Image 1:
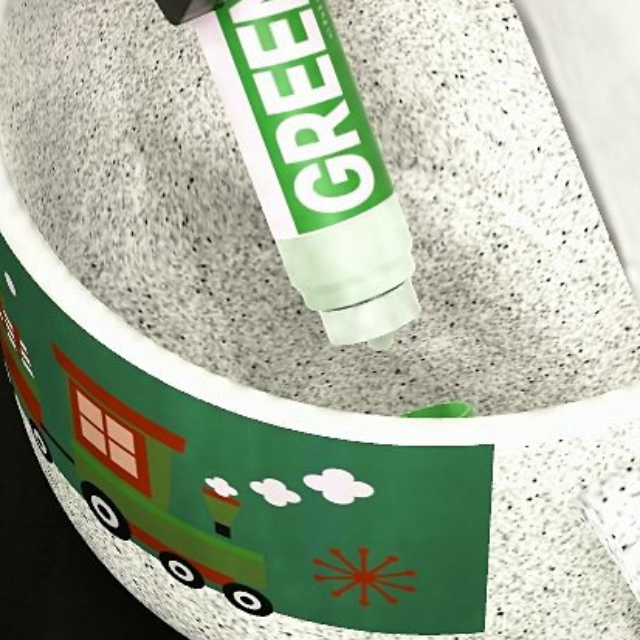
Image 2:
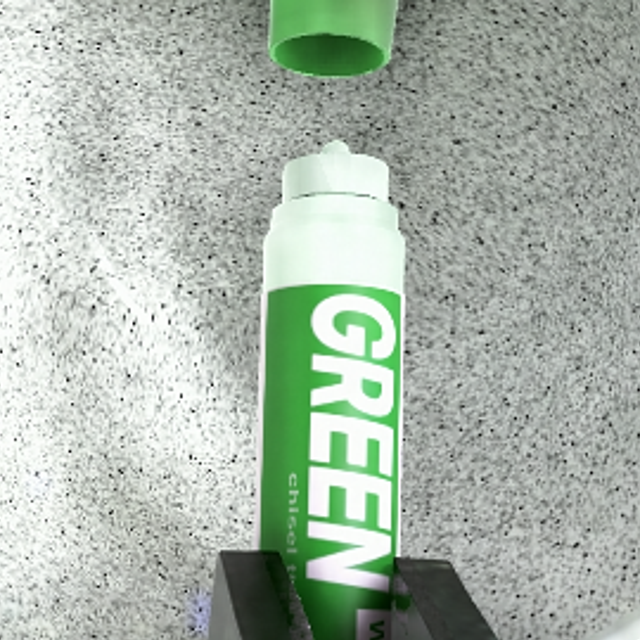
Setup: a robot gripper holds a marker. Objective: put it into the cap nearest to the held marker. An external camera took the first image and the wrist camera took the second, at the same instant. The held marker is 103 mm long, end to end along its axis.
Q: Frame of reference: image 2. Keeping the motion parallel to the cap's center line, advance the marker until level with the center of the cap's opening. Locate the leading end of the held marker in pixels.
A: (343, 55)

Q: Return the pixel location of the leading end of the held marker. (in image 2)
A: (335, 141)

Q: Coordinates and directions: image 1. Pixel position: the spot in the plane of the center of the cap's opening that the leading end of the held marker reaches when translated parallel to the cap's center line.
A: (409, 427)

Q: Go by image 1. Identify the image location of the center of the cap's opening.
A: (418, 421)

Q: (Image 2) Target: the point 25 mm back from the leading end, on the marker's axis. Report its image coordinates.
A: (331, 330)

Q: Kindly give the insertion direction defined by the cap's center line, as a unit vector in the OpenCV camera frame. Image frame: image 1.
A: [0.29, 0.94, 0.20]

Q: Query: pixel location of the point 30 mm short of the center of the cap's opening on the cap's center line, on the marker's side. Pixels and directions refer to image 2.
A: (308, 279)

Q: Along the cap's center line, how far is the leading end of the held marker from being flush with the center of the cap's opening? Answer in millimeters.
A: 11.6 mm

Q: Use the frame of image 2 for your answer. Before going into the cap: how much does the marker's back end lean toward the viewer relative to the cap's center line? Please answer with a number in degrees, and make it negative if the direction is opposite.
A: 0

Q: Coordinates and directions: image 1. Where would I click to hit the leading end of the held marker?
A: (384, 349)

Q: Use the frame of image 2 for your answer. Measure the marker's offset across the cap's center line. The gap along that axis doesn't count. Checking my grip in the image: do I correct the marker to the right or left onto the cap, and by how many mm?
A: Left, 1.9 mm

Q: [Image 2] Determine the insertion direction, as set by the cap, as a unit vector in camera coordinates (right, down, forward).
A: [0.11, -0.99, 0.11]

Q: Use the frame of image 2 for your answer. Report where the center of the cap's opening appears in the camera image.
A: (328, 55)

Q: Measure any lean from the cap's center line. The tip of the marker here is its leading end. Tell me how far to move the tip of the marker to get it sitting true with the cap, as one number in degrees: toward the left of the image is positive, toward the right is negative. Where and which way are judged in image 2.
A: -4°

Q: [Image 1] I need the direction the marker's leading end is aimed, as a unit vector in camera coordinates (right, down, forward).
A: [0.33, 0.91, 0.24]

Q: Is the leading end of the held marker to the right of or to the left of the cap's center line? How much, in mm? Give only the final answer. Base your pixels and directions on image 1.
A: 1.5 mm left

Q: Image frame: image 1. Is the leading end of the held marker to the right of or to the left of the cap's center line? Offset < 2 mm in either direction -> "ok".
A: ok
